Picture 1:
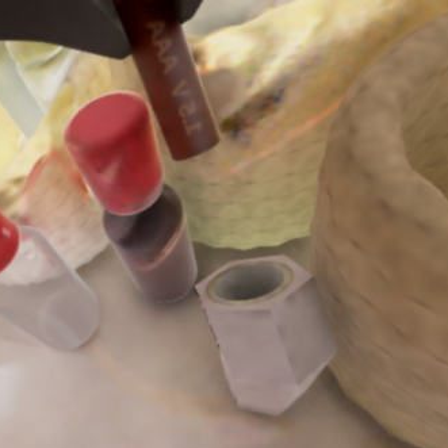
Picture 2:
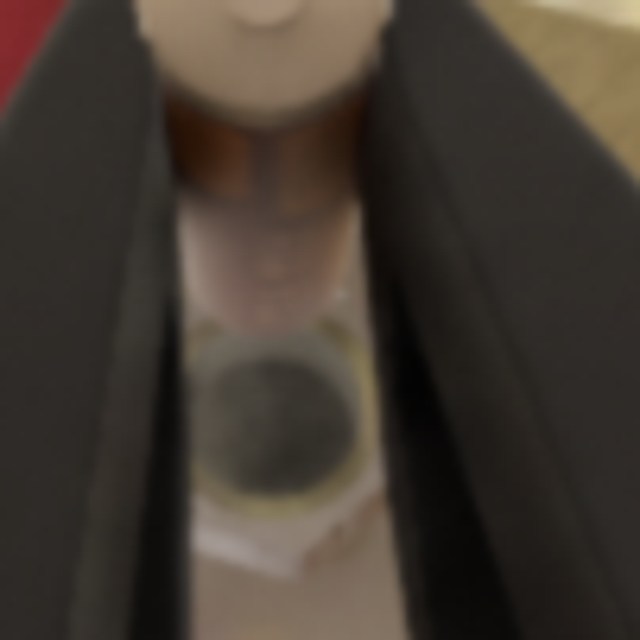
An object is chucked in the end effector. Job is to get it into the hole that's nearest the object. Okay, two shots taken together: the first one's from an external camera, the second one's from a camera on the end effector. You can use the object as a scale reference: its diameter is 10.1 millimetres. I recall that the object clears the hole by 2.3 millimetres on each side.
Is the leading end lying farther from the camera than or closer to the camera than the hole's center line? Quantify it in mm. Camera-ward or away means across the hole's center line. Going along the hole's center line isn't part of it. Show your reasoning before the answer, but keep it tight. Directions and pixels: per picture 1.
Leading end at [197, 151], hole at [246, 281]
Gap along the axis ≈ 30.9 mm
Pushed straight in, it lands at [243, 275]
Its miss has a component of 7.0 px farther from the camera
Scale that way ≈ 2.19 px/mm
Offset = 7.0 / 2.19 = 3.2 mm
Answer: 3.2 mm farther
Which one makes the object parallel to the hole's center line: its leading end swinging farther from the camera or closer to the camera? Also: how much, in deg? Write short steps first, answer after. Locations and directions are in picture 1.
If it were straight, the object would be seen about 83° from end-on
It's seen about 80° from end-on
Its tail end leans 83 - 80 = 3° closer to the camera, so its leading end points farther from the camera
Answer: 3° closer
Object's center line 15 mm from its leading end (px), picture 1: [170, 81]
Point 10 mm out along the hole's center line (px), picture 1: [232, 242]
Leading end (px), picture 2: [265, 261]
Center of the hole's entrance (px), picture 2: [270, 408]
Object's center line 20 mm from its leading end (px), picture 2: [264, 169]
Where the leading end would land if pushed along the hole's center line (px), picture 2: [266, 369]
